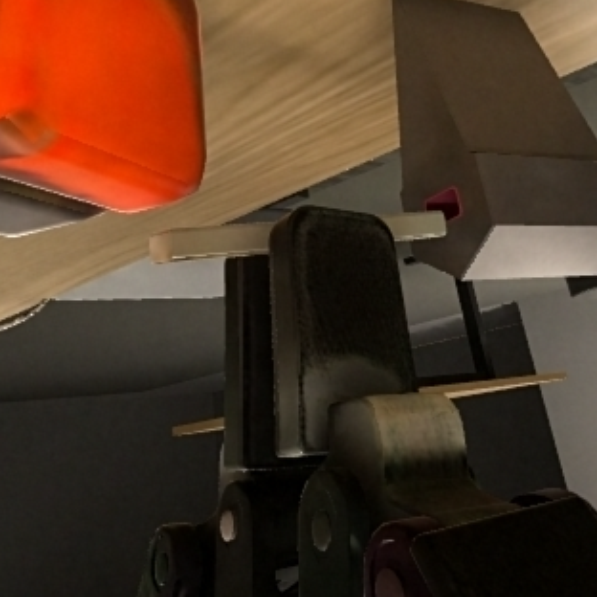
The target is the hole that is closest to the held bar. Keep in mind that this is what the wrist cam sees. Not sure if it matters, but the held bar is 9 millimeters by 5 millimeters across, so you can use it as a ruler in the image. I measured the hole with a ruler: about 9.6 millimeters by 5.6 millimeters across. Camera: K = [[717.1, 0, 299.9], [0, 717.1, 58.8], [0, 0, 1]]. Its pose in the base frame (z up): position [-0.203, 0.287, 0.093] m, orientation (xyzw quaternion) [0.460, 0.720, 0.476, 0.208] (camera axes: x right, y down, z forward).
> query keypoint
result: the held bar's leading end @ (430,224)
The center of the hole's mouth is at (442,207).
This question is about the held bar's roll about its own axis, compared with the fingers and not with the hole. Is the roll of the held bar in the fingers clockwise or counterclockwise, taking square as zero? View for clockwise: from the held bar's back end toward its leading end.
Clockwise
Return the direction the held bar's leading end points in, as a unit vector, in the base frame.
[0.04, 1.00, -0.08]
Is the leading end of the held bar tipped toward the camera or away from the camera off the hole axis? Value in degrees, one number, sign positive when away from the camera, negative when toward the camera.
+4
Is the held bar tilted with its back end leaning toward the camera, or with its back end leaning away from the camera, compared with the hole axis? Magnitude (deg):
4° toward
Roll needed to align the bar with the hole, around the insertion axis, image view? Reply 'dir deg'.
ccw 11
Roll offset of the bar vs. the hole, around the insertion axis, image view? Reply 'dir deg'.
cw 11
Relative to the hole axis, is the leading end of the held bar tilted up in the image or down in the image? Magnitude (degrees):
4° up
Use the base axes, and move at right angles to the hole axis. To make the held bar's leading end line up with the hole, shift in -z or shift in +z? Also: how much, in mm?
3.3 mm -z
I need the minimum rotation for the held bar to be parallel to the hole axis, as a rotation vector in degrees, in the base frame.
[5, 0, 3]
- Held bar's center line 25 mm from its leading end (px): (332,232)
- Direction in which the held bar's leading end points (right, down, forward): [0.82, 0.07, 0.56]
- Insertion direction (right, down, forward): [0.86, 0.12, 0.49]
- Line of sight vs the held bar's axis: 46°
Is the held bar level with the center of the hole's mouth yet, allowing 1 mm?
No
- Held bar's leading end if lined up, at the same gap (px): (430,207)
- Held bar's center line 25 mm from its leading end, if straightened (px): (327,223)
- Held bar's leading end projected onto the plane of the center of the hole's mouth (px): (442,225)
